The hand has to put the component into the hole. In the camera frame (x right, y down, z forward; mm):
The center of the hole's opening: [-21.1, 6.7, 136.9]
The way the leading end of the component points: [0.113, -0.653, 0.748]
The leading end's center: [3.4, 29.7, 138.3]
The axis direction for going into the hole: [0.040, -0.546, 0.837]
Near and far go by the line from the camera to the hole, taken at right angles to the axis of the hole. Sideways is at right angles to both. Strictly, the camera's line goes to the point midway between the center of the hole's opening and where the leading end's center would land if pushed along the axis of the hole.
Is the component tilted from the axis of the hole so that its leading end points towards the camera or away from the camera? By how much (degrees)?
8 deg towards
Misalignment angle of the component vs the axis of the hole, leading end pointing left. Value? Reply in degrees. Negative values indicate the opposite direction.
-3
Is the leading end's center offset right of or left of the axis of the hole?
Right
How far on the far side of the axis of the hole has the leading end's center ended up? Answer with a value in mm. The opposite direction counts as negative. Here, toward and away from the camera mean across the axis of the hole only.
+16.3
